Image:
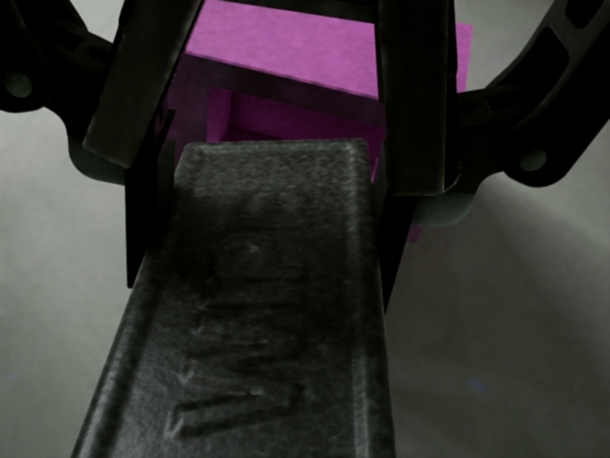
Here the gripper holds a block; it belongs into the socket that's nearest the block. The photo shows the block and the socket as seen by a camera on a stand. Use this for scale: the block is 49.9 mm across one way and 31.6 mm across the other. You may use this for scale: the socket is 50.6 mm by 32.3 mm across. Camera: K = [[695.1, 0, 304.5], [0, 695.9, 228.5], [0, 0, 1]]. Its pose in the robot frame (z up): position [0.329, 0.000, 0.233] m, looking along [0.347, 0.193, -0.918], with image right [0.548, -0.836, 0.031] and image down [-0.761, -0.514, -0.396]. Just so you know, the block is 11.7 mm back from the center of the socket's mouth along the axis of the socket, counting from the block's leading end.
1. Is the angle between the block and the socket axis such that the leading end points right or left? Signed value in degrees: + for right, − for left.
-7

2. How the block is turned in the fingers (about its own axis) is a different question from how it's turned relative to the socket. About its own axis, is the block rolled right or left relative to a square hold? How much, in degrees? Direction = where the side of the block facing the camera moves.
Left, 11°

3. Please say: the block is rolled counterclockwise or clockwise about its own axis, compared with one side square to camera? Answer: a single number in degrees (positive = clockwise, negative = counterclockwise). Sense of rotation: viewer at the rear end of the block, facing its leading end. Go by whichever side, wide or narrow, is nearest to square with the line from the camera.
-10

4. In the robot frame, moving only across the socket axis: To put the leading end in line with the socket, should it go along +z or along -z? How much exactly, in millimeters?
+z, 3 mm

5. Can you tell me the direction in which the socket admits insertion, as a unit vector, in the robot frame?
[0.89, 0.30, -0.35]

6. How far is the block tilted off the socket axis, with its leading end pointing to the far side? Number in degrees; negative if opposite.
13

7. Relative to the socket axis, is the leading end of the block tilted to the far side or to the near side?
Far side

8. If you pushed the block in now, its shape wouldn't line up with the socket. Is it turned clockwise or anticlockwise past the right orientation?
It's turned anticlockwise past it.

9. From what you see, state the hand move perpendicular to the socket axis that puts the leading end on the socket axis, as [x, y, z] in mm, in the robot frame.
[1.2, 0.5, 3.5]

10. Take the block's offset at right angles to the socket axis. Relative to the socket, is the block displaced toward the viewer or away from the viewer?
Away from the viewer

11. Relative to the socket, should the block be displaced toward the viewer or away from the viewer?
Toward the viewer

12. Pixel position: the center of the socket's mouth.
(290, 151)

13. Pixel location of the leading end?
(279, 187)

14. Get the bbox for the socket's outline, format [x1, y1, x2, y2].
[205, 84, 387, 212]

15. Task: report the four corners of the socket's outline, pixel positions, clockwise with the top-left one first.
(208, 84), (387, 128), (364, 212), (205, 171)

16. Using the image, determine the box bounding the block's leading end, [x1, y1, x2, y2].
[184, 135, 367, 234]

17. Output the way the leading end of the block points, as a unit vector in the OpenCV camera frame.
[0.03, -0.57, 0.82]

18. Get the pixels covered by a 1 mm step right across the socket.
3.5

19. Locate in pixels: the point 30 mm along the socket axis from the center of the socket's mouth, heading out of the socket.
(262, 222)

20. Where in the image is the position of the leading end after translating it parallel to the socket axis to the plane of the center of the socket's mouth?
(289, 161)

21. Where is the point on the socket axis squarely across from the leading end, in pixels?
(280, 177)
